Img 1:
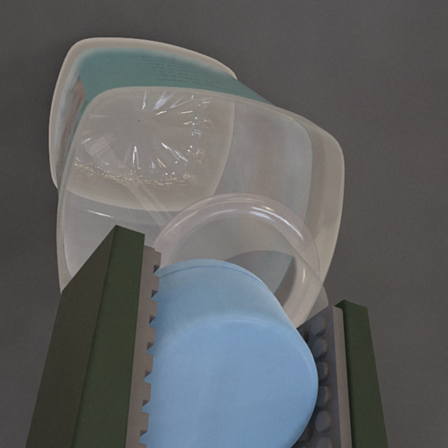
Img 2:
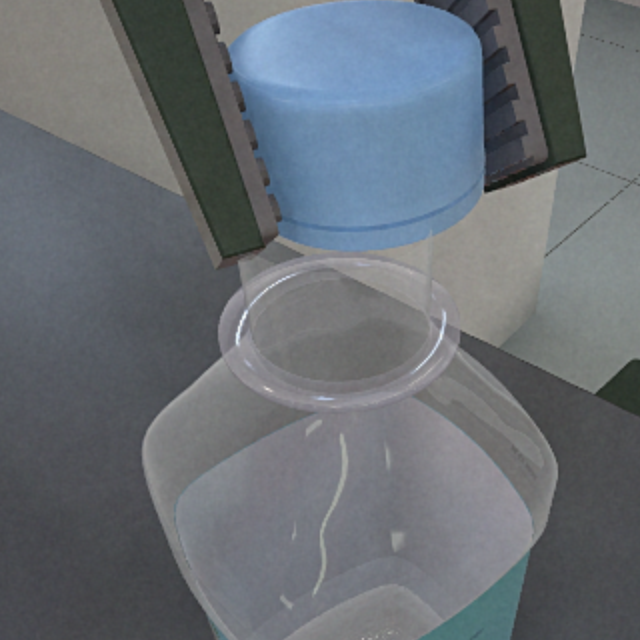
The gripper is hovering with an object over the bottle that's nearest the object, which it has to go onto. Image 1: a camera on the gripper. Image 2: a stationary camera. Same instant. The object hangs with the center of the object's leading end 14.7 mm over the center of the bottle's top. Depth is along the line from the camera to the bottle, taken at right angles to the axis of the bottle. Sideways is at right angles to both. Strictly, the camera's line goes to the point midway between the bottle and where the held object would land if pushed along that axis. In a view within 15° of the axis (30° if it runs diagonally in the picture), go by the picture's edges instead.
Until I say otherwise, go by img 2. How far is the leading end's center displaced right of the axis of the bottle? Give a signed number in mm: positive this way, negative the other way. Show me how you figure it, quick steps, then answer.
Leading end at (368, 186), bottle at (341, 319)
Gap along the axis ≈ 14.7 mm
Pushed straight on, it lands at (371, 274)
Its miss has a component of 32.3 px right
Scale that way ≈ 6.94 px/mm
Offset = 32.3 / 6.94 = 4.7 mm
=> 4.7
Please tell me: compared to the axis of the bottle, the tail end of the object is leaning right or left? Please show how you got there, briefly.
Leading end at (368, 186)
10 mm back along its center line: (360, 114)
If it were straight, that would be at (366, 114)
The difference has a component of 6.5 px left
At about 7.95 px/mm, that's 6.5 / 7.95 = 0.8 mm
Its tail end leans asin(0.8 / 10) = 5° that way, so its leading end points right
=> Left
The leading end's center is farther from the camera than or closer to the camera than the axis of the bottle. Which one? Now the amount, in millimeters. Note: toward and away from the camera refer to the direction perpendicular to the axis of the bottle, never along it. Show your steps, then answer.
Img 2: leading end at (368, 186), bottle at (341, 319)
Img 1: leading end at (192, 342), bottle at (233, 280)
Let g be the gap along the axis, d the offset away from img 2's camera, and s the offset to the right in img 2
s ≈ 4.7 mm
In img 2 it looks 17.8 mm out along the axis: 0.77 g + 0.63 d - 0.02 s = 17.8
In img 1 it looks -11.2 mm across the axis (right is positive): -0.95 d - 0.32 s = -11.2
Solving: g = 14.9 mm, d = 10.2 mm
=> 10.2 mm farther
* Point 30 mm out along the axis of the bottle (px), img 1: (278, 357)
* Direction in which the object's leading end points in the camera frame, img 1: [-0.22, -0.38, 0.90]
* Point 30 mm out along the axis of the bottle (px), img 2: (326, 110)
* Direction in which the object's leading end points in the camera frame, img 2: [0.03, 0.69, 0.72]
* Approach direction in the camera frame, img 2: [-0.05, 0.69, 0.72]
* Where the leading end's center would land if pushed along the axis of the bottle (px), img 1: (178, 306)
